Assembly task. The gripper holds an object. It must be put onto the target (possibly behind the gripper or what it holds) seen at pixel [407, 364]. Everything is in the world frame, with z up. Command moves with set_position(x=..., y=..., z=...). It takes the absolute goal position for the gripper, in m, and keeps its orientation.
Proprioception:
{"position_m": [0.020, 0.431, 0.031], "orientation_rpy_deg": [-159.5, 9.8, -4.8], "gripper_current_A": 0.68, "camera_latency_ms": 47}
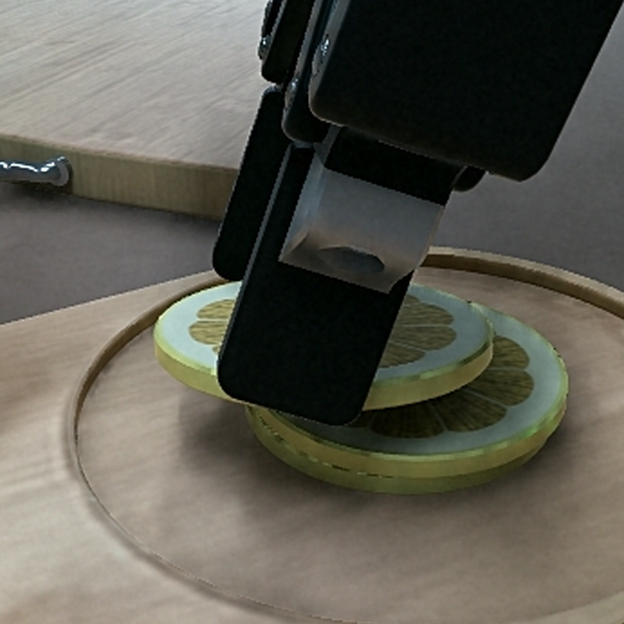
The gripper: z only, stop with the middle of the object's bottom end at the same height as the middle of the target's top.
set_position(x=0.020, y=0.431, z=0.021)
